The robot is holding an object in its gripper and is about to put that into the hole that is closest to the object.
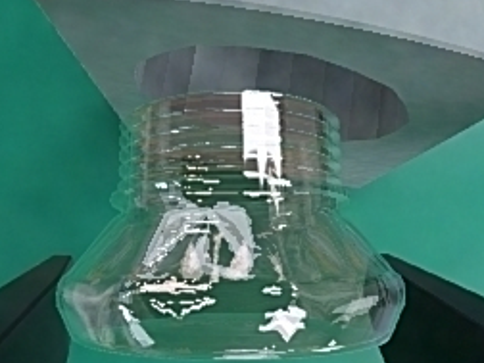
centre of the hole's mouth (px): (270, 103)
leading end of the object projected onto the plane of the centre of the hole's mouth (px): (234, 99)
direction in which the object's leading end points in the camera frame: [0.00, -0.99, 0.15]

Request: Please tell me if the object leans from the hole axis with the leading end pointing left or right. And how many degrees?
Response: left, 10°

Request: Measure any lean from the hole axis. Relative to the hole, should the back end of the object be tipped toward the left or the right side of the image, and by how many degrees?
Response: Toward the left side, 10 degrees

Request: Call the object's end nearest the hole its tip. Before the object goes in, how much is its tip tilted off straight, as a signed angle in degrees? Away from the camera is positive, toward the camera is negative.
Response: +3°

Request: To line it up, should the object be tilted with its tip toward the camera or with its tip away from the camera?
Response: Tilt it 3° with its tip toward the camera.
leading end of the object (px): (229, 127)
